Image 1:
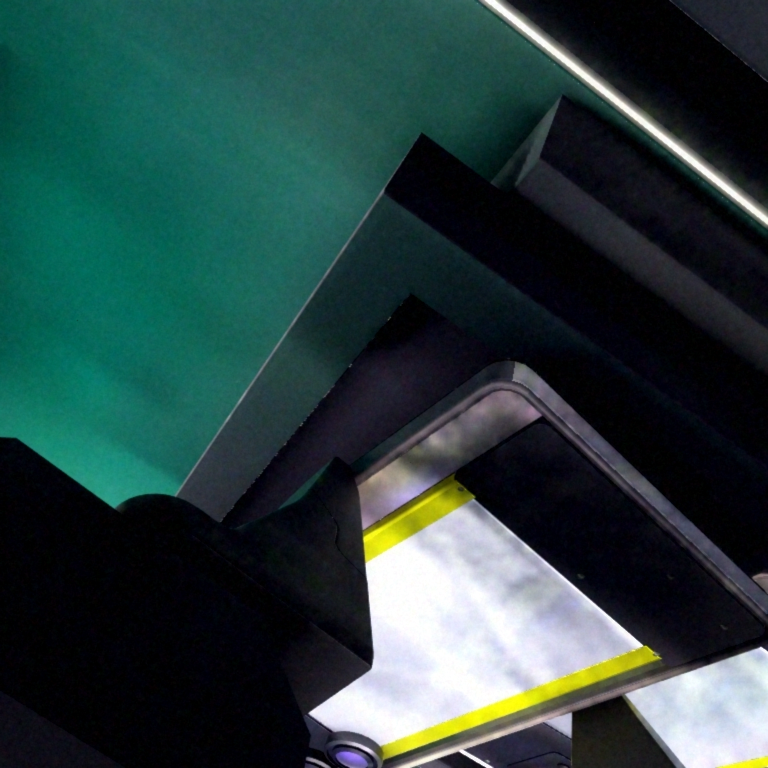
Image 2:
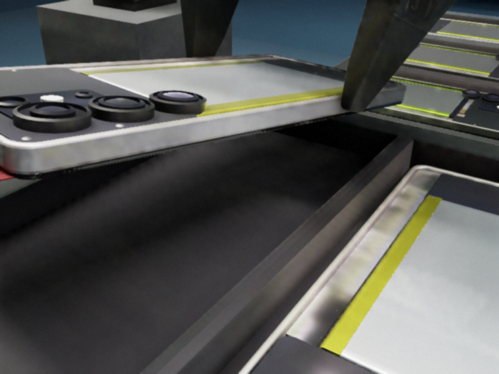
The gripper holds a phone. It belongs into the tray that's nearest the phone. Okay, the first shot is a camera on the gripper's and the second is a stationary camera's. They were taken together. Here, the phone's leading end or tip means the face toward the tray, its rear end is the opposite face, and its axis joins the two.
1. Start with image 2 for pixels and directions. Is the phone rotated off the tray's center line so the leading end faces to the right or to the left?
Left

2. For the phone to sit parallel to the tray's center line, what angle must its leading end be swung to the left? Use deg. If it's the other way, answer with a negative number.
-6

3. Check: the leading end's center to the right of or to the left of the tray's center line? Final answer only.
Right

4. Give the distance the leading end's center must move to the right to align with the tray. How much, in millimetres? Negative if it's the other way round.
-5.2

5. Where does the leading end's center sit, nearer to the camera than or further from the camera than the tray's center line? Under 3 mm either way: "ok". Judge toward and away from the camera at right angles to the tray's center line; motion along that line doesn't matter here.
Further

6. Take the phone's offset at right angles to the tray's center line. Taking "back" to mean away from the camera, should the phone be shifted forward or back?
forward

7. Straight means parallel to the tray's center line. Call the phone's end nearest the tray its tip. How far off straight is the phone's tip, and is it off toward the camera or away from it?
6°, toward the camera

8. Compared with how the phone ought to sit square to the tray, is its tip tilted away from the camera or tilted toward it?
Toward it

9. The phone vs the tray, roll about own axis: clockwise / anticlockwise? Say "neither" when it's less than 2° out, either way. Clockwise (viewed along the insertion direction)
Clockwise

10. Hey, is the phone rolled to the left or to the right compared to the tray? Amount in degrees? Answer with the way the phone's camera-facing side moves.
Left, 10°

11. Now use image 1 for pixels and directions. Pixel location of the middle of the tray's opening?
(383, 577)

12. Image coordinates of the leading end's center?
(360, 637)

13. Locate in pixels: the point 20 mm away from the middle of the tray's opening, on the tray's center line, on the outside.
(359, 640)

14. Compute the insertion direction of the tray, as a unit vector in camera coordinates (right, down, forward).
[0.31, -0.65, 0.69]

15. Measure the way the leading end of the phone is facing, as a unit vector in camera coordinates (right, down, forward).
[0.23, -0.57, 0.79]

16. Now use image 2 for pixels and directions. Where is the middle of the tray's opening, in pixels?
(182, 187)

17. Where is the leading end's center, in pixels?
(193, 102)

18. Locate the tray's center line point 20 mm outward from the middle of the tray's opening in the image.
(179, 134)

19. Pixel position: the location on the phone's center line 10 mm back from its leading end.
(195, 73)

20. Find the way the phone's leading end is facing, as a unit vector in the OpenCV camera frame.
[-0.10, 0.92, 0.37]

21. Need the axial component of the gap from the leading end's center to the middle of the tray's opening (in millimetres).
26.2 mm

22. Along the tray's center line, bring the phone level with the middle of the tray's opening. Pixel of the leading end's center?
(196, 168)

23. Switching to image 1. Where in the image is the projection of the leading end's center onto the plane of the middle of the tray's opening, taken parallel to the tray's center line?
(392, 550)

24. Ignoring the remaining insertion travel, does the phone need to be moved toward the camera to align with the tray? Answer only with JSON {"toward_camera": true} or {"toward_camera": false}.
{"toward_camera": false}
